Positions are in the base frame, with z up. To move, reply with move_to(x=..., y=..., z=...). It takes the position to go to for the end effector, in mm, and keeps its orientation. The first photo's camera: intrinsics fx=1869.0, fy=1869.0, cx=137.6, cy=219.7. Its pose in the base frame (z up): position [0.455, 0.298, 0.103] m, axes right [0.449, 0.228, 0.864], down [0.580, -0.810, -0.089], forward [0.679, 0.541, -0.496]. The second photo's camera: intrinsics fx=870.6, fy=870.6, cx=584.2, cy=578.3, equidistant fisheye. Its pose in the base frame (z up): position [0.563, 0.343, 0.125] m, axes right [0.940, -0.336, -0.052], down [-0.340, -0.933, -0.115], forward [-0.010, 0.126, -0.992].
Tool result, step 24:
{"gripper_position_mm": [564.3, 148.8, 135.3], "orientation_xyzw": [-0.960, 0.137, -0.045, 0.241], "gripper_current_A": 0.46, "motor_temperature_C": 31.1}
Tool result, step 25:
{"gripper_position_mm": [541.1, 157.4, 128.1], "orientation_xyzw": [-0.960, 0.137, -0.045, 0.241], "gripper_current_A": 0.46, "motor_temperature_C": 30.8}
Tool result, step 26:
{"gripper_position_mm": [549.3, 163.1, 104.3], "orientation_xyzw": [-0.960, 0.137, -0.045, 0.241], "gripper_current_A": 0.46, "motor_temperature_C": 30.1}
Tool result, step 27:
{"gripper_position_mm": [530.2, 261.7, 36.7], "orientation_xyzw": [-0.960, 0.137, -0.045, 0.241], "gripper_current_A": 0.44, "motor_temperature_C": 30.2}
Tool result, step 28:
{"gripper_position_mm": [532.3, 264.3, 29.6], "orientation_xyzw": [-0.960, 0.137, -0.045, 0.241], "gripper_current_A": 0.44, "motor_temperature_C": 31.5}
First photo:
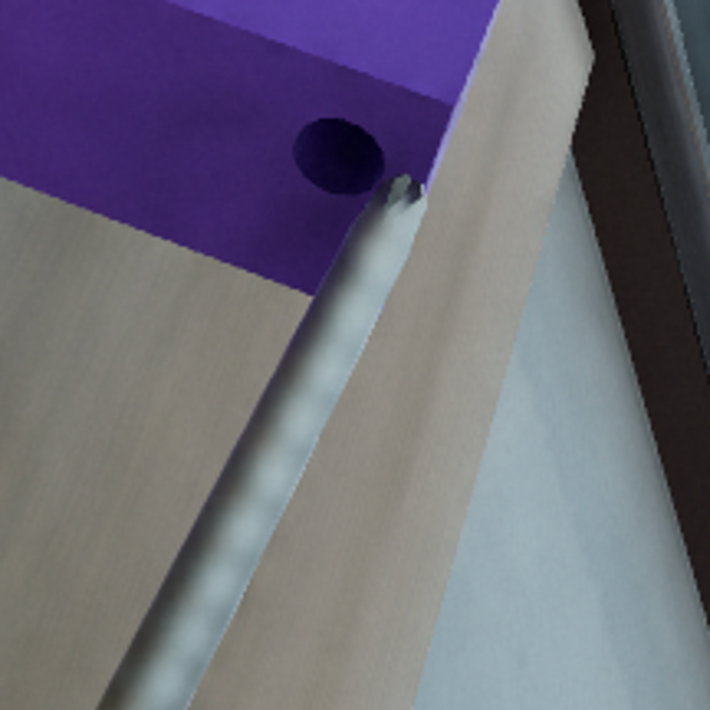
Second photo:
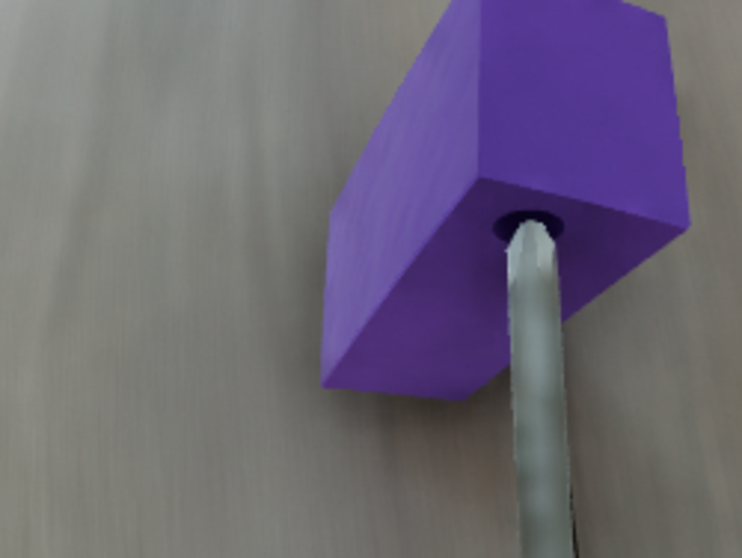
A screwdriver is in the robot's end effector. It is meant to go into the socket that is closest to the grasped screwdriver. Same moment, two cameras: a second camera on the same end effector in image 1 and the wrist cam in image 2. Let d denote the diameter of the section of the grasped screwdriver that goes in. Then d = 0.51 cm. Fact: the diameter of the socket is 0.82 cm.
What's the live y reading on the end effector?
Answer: 264.3 mm

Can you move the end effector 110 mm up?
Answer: move_to(x=532.3, y=264.3, z=139.6)

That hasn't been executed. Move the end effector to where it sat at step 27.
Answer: move_to(x=530.2, y=261.7, z=36.7)
